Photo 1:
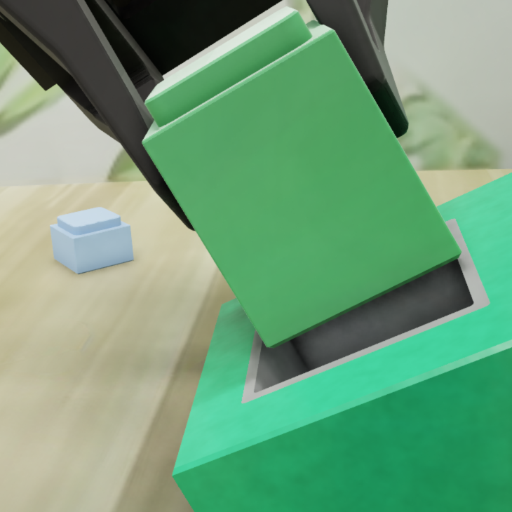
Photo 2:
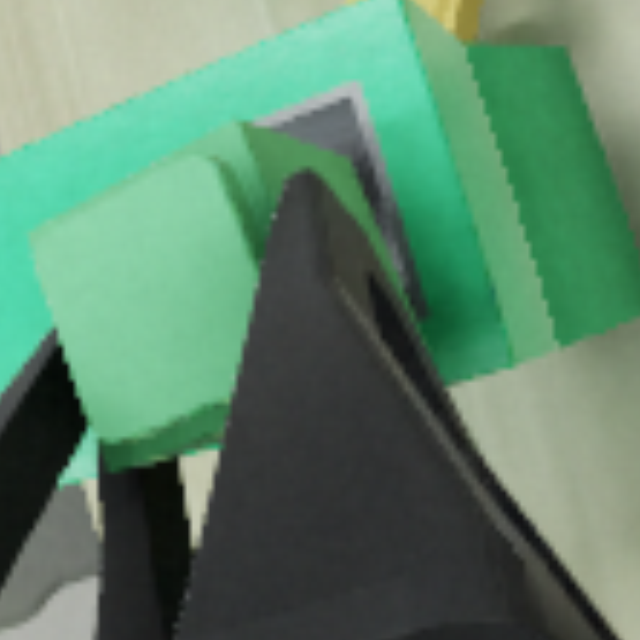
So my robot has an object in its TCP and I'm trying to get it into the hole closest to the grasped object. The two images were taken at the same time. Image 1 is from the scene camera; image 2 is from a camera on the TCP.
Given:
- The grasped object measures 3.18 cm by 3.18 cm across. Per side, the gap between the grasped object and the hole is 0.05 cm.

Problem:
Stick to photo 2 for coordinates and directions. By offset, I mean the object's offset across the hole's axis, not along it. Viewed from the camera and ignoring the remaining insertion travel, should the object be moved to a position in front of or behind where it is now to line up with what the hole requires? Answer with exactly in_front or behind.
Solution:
behind
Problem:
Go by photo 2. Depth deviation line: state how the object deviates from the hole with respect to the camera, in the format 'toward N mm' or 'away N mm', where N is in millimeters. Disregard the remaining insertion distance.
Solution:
toward 3.2 mm
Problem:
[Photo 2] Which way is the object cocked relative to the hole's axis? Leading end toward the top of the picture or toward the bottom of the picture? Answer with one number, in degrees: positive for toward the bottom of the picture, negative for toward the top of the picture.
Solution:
0
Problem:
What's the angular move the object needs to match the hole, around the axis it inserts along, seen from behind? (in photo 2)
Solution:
7 degrees clockwise
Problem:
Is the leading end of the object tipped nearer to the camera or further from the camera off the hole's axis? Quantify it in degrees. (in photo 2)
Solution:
0°
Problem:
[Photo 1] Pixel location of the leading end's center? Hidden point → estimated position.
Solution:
[350, 272]
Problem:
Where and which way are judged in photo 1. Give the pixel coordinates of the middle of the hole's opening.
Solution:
[355, 304]
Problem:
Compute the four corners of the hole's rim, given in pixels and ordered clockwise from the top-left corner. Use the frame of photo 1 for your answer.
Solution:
[268, 304], [445, 225], [474, 304], [253, 393]
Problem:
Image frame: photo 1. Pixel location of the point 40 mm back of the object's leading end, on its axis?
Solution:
[228, 67]
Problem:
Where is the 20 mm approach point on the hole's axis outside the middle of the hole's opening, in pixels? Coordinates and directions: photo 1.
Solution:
[292, 196]
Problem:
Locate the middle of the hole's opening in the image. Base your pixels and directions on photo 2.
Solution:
[283, 235]
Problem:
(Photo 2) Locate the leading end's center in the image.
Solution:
[296, 300]
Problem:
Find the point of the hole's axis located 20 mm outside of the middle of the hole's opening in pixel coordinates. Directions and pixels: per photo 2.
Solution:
[223, 228]
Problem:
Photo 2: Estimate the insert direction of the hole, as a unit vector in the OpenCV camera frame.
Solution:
[0.47, 0.08, 0.88]
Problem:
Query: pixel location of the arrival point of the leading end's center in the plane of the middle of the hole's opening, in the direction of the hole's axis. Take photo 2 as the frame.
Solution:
[300, 300]
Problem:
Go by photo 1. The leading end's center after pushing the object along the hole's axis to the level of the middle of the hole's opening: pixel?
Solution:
[354, 280]
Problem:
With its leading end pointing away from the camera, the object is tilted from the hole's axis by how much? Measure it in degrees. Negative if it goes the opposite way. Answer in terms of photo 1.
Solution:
0
